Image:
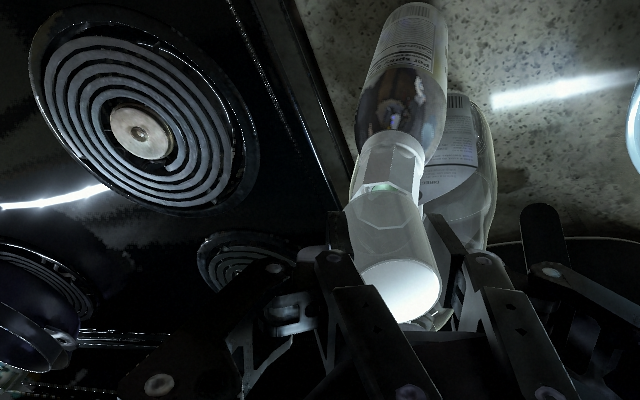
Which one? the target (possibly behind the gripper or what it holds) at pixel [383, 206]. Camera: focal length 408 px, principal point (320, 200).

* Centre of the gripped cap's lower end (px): (379, 224)
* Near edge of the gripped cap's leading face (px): (383, 189)
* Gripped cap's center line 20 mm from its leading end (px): (386, 255)
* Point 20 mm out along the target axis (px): (377, 238)
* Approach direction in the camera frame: [0.23, -0.66, 0.72]
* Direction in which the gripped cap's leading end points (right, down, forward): [-0.02, -0.55, 0.84]
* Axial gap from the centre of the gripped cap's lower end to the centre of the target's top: 10 mm
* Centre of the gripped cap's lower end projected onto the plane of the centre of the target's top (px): (382, 209)
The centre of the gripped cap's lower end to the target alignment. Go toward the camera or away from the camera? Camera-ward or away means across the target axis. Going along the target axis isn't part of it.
Toward
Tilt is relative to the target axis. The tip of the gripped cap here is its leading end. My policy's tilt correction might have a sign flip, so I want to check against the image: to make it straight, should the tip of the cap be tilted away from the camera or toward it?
The tip should be tilted toward the camera.
